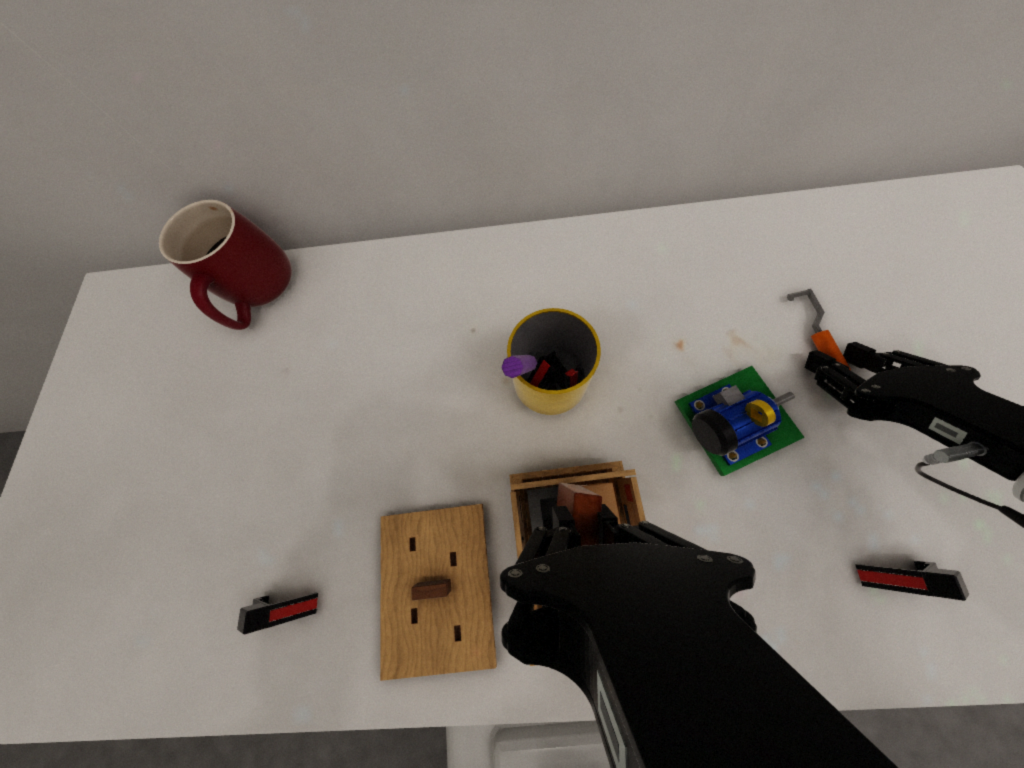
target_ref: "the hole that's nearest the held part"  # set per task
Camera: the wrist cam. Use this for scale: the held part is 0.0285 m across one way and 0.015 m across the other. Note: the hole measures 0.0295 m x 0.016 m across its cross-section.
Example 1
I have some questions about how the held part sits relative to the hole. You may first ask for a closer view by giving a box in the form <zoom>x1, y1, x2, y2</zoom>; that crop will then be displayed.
<zoom>480, 410, 620, 550</zoom>
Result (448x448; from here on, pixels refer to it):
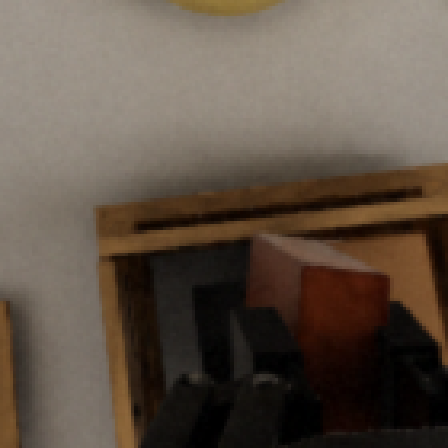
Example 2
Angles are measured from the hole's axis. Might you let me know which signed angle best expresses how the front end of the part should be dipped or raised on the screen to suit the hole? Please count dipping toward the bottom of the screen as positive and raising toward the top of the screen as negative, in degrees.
+6°
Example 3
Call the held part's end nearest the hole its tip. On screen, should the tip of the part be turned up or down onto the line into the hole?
down
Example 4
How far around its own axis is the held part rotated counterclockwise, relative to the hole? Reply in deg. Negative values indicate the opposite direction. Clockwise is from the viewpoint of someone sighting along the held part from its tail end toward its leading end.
-14
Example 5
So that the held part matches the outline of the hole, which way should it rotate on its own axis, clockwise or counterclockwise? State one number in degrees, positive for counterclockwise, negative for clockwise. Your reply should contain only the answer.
+14
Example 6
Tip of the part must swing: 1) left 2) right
2
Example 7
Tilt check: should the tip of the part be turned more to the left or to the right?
right
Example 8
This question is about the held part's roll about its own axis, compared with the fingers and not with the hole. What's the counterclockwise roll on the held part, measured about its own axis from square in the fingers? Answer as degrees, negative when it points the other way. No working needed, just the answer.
-10
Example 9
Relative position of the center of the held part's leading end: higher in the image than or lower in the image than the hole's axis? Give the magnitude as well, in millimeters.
higher, 10.5 mm
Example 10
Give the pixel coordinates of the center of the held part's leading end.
(279, 303)
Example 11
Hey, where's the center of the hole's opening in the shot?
(236, 351)
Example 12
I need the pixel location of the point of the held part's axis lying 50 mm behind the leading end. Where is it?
(329, 349)
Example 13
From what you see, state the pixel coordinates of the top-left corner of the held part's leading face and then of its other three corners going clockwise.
(251, 231), (319, 240), (308, 376), (238, 367)
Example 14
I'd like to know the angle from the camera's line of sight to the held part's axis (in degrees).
13°
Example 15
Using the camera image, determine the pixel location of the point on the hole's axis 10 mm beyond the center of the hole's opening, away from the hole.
(238, 355)
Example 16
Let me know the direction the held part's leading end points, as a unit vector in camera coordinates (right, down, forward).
[-0.01, 0.20, 0.98]
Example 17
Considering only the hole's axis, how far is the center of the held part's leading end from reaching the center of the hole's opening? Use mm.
Unclear when looking along the axis: roughly 0 to 21 mm. A look from the side would help.
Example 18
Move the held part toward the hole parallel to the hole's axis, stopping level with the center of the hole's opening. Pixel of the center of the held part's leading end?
(276, 301)
